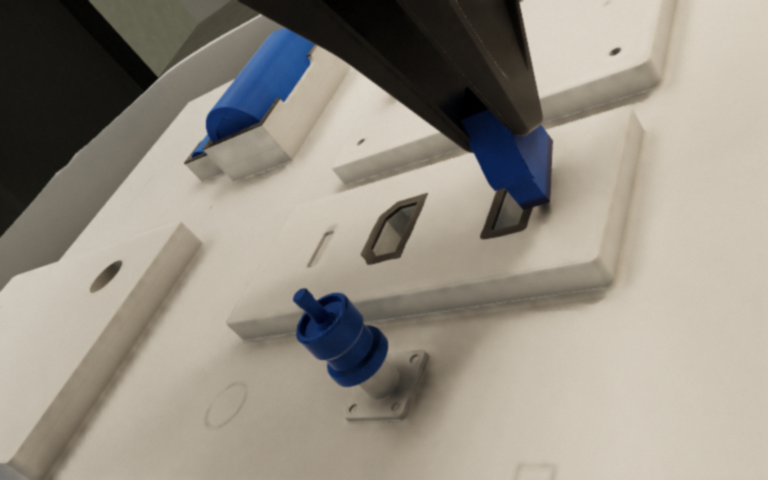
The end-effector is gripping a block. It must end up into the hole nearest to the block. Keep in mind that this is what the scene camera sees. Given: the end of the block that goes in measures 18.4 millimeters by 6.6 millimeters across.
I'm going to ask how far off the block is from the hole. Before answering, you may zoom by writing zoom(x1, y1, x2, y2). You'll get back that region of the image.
zoom(470, 70, 690, 290)
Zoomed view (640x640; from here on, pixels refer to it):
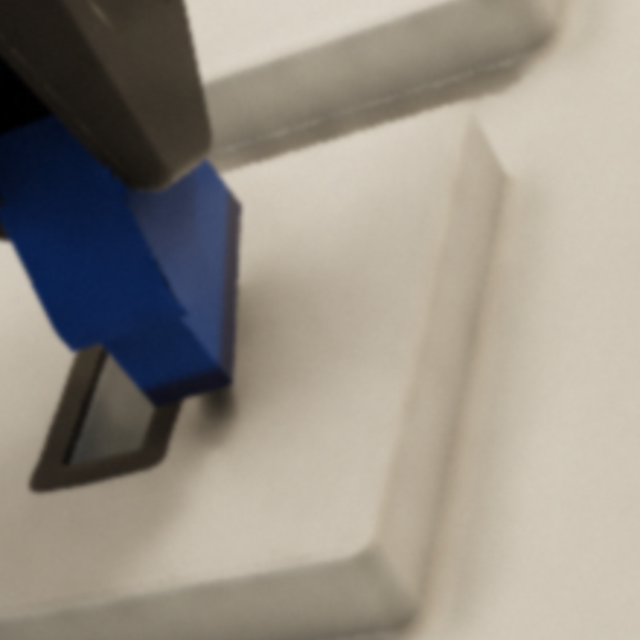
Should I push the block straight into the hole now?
No. Tilt the block's upper end 4° right and 9° to the far side, pivoting on its leading end. Turn it 6° clockwise, as seen from its upper end. Shift the block 7.4 mm left and 4.3 mm to the far side. Then push it straight in.
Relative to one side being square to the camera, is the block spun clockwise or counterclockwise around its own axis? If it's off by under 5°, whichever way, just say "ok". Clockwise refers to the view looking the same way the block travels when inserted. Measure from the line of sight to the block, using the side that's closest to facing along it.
Clockwise
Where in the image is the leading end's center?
(198, 304)
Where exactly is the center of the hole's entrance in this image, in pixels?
(128, 372)
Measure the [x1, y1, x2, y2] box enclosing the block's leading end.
[154, 204, 241, 408]
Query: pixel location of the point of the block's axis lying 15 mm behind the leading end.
(103, 180)
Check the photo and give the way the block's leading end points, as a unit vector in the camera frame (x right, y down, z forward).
[0.59, 0.55, 0.59]
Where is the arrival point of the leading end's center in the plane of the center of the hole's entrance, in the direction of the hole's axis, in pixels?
(225, 345)
